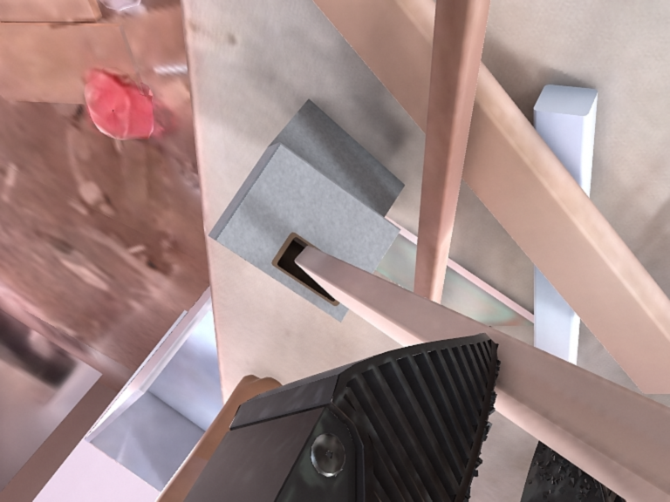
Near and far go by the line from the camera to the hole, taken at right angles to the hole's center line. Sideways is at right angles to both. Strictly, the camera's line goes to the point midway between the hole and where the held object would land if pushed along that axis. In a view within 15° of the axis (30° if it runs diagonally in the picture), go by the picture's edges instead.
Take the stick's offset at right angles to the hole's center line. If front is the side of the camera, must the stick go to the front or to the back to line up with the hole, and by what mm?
To the front, 3.4 mm.

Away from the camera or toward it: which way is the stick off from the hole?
away

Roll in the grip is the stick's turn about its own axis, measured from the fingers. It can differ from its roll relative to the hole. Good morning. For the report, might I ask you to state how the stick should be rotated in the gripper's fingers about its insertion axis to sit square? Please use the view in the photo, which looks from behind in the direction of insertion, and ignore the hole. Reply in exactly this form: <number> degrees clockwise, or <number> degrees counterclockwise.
2 degrees clockwise

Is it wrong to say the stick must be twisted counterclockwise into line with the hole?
No

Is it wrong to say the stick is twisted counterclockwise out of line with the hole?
Yes

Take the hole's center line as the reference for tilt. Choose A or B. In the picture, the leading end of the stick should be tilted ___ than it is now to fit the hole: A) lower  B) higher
A
